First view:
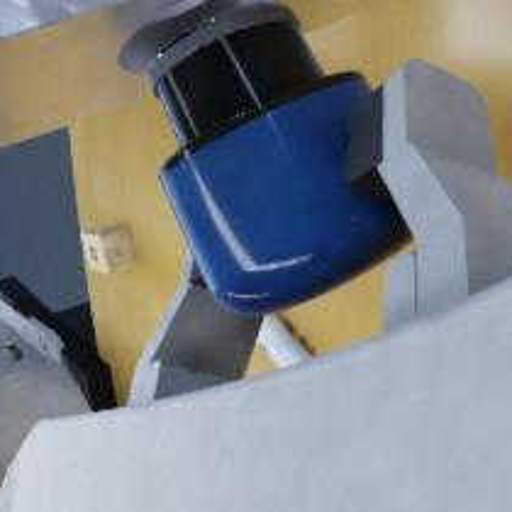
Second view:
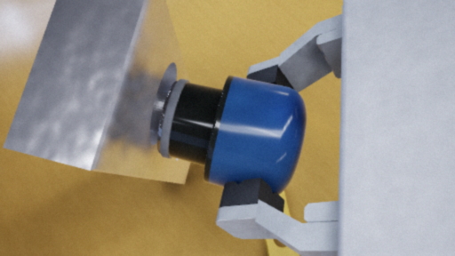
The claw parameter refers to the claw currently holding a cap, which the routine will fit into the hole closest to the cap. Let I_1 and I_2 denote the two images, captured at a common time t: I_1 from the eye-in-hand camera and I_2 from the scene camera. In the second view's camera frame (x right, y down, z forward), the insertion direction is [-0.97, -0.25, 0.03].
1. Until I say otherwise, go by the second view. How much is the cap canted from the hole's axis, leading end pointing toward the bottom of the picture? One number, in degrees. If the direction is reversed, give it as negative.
1
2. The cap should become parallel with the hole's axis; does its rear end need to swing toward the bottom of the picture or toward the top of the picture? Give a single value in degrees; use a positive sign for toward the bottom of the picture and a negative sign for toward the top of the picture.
1
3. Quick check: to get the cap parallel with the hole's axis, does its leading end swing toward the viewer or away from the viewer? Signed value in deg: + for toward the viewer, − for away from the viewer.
1
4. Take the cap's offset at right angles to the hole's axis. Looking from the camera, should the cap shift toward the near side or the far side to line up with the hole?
Near side
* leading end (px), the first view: (218, 42)
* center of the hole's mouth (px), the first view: (197, 31)
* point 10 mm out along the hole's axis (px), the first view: (220, 76)
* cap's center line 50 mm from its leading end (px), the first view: (340, 272)
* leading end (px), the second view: (168, 117)
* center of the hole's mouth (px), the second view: (164, 104)
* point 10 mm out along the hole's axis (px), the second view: (189, 110)
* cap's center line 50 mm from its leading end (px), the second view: (292, 146)
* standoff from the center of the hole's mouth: 2.2 mm
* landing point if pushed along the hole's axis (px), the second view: (163, 115)
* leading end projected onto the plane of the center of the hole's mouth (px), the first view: (213, 32)
